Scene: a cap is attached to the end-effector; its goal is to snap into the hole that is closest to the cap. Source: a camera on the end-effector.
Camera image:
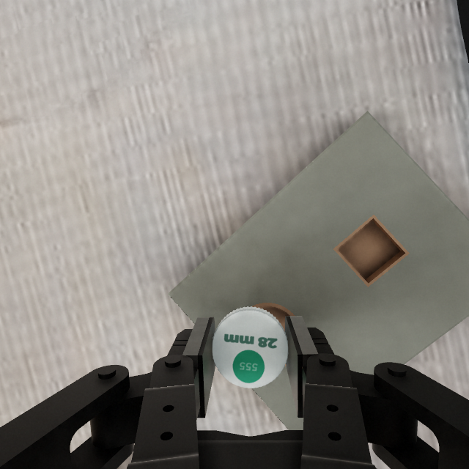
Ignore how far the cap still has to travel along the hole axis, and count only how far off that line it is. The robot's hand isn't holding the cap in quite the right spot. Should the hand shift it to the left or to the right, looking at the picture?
It should shift it to the right.
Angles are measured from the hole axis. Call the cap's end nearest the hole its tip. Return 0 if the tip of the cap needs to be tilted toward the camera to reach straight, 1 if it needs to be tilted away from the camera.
0
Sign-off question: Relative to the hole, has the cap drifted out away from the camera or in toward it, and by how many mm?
In toward the camera, 7.4 mm
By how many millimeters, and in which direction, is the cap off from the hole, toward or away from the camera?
7.4 mm toward the camera
